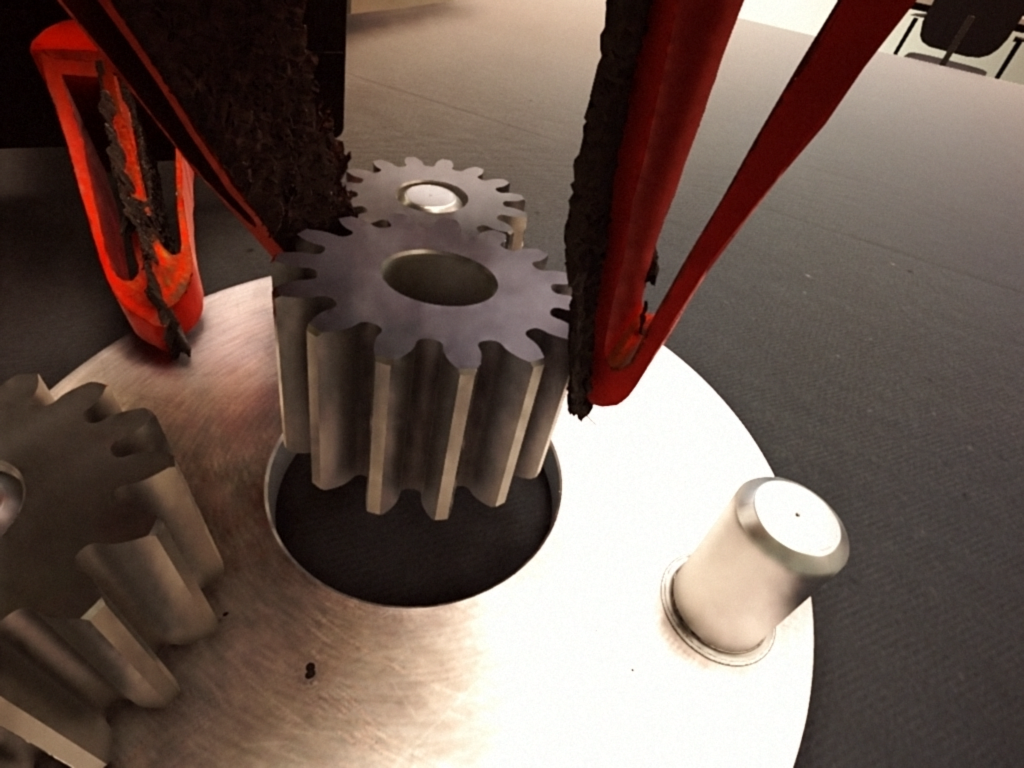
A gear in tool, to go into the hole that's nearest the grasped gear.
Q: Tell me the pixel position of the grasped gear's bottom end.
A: (422, 415)
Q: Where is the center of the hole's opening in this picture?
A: (420, 465)
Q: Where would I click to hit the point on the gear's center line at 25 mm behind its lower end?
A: (440, 277)
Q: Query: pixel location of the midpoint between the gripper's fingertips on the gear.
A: (435, 341)
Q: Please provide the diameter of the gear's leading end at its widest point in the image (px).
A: 267 px
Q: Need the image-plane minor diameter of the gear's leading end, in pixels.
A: 178 px
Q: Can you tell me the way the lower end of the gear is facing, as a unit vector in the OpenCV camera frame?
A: [-0.19, 0.78, 0.60]
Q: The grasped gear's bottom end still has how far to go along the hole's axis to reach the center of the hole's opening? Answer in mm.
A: 12.8 mm
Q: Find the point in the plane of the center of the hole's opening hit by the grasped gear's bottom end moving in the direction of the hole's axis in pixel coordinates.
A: (420, 464)
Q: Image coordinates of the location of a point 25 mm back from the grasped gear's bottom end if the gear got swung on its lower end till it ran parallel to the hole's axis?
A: (426, 285)
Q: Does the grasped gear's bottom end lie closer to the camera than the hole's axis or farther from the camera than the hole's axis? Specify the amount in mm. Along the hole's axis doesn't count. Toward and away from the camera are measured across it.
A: Farther, 0.3 mm
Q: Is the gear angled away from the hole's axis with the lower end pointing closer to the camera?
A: Yes
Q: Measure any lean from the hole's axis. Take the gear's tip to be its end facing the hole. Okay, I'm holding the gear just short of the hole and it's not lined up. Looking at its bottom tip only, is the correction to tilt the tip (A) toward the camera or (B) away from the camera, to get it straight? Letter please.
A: B
